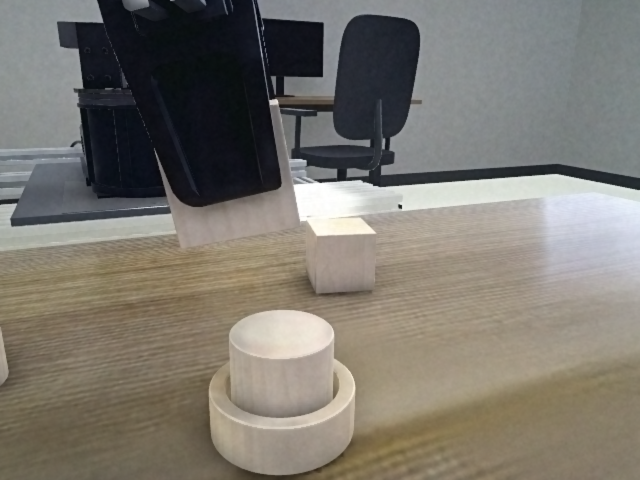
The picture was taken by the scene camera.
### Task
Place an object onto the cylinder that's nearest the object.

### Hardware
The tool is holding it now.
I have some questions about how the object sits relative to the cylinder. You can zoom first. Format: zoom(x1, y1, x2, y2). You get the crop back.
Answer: zoom(100, 160, 380, 440)
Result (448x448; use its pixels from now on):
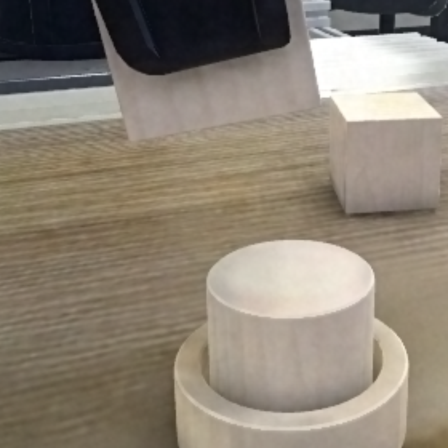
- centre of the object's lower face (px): [230, 99]
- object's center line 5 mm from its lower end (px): [224, 71]
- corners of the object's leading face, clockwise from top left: [155, 92], [313, 64], [322, 108], [128, 144]
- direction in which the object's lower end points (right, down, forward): [0.16, 0.94, 0.31]
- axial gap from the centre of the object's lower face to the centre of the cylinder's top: 30.3 mm
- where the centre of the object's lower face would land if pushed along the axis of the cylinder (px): [235, 264]
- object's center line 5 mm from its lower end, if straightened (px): [230, 70]
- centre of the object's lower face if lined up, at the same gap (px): [290, 105]
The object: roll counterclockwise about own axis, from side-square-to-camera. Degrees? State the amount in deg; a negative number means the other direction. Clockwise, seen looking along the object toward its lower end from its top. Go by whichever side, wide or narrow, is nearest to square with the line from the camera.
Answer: -6
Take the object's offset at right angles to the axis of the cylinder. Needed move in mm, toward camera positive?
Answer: 4.1 mm
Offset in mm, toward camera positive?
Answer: -4.1 mm
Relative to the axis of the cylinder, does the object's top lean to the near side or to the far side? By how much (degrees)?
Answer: 0 degrees
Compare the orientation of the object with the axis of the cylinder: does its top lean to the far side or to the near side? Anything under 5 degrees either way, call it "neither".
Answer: neither
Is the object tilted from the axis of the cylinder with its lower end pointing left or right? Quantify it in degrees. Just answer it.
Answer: 10 degrees right
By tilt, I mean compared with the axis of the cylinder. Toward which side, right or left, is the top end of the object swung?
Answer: left
